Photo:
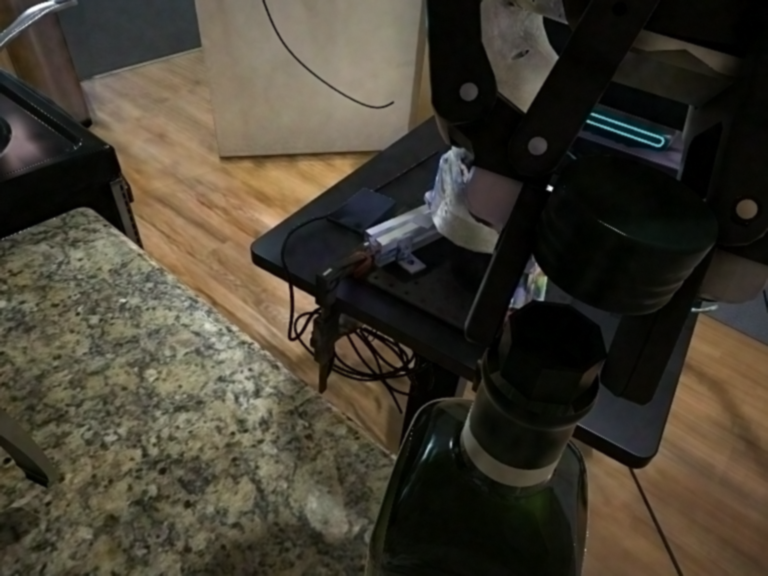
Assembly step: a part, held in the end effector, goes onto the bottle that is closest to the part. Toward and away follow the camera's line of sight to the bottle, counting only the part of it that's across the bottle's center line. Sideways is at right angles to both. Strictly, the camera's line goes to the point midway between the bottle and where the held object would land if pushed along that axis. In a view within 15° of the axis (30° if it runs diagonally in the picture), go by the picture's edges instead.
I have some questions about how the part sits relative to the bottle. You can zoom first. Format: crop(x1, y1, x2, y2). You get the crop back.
crop(360, 140, 730, 510)
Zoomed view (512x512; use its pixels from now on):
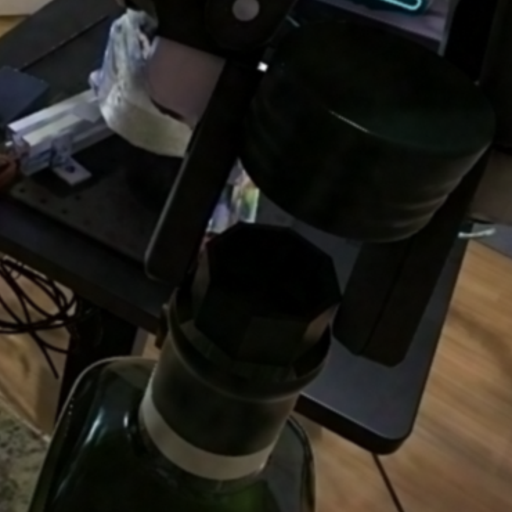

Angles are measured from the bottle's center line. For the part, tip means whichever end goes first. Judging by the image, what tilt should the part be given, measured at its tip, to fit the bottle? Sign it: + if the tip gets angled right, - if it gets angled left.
6°

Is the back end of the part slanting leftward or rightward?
It slants rightward.

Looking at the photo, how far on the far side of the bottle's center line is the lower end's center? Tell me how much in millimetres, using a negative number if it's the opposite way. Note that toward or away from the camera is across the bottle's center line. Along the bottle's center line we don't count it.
-3.7

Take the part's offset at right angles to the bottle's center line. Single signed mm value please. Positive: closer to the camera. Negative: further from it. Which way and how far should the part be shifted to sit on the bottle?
-3.7
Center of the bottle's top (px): (272, 268)
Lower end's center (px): (332, 168)
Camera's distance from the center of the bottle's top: 14.6 cm
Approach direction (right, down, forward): [-0.07, 0.73, 0.68]
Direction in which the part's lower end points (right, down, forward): [-0.17, 0.69, 0.70]

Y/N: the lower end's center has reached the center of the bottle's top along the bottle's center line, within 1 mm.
No
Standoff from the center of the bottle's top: 28.4 mm
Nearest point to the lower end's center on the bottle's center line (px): (323, 151)
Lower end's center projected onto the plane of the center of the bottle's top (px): (278, 286)
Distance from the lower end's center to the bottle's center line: 4.2 mm
